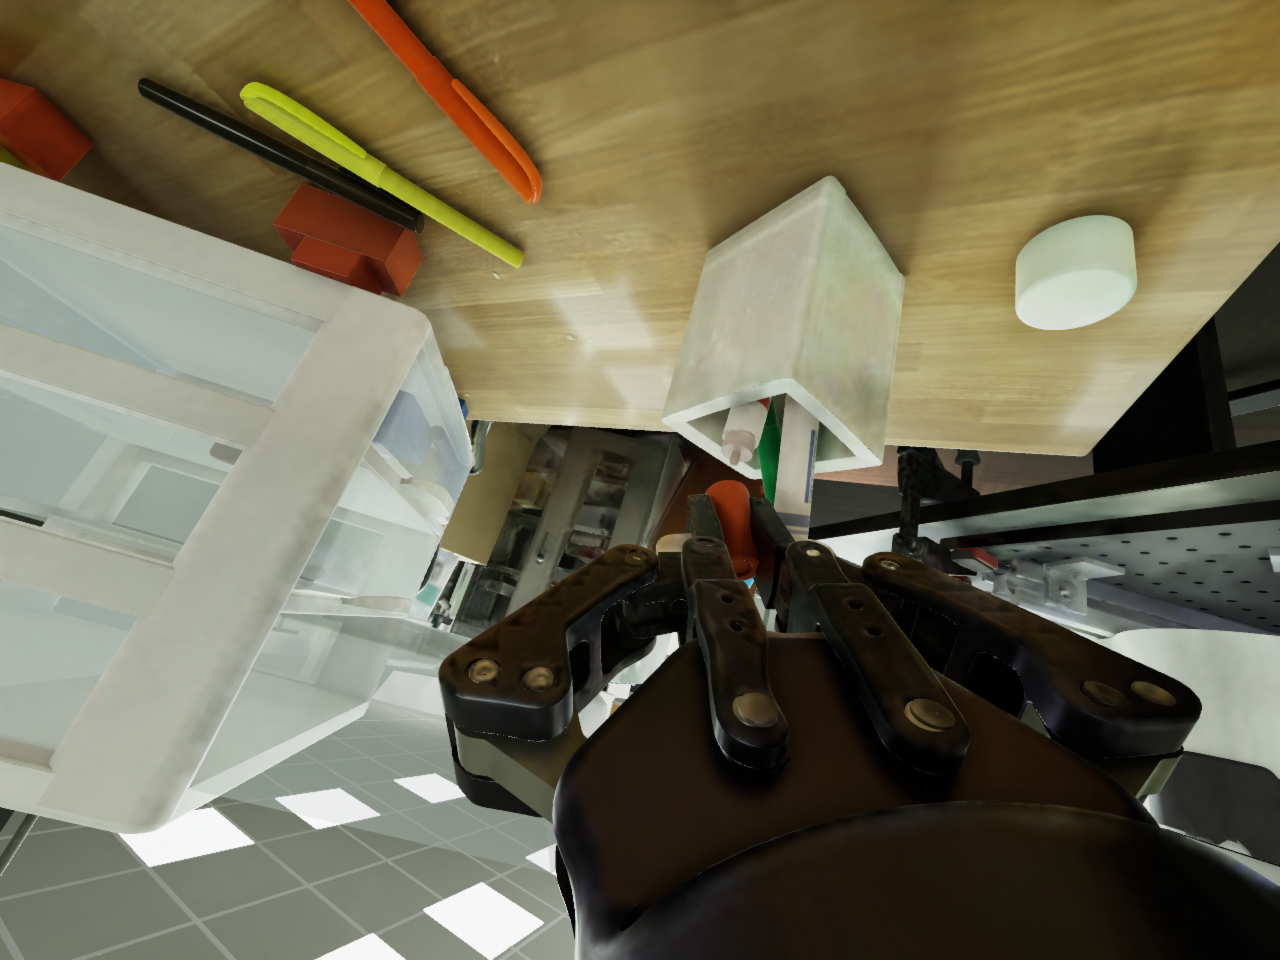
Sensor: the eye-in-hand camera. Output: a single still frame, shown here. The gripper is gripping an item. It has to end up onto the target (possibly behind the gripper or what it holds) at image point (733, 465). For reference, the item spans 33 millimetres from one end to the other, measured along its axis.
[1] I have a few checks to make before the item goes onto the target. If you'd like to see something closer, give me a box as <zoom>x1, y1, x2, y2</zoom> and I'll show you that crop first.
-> <zoom>640, 440, 760, 560</zoom>
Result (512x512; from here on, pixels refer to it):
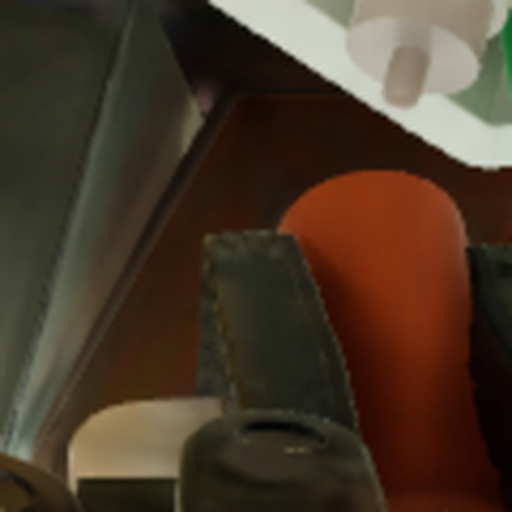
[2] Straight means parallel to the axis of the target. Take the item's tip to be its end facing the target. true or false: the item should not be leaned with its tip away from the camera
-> true
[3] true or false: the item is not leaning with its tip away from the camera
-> false
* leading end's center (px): (368,235)
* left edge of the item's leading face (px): (276,232)
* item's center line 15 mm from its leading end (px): (390,367)
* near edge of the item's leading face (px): (371,168)
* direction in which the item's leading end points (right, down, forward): [0.02, -0.68, 0.73]
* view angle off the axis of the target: 67°
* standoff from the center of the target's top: 12.3 mm
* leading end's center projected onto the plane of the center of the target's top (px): (397,107)
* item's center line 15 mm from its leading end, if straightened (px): (331,401)
